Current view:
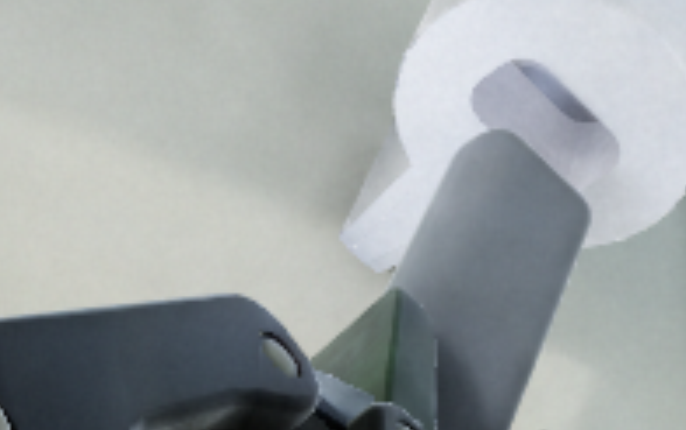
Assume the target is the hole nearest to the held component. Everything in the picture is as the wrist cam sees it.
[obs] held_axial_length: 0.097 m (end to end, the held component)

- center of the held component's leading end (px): (530, 172)
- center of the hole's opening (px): (545, 126)
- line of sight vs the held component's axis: 46°
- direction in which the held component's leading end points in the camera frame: [0.34, -0.68, 0.65]
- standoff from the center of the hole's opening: 11.1 mm
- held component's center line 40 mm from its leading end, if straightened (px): (476, 338)
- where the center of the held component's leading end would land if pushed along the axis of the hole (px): (543, 133)
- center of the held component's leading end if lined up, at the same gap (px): (532, 165)
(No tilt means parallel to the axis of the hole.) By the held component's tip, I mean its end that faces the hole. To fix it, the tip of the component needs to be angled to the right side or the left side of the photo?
It needs to be angled to the left side.
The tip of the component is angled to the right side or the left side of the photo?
It is angled to the right side.
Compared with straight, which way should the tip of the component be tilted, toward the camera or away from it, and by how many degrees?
Away from the camera, 9°
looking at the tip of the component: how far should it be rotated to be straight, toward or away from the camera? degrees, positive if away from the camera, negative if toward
+9°
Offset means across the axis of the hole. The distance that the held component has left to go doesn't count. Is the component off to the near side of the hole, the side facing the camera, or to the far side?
far
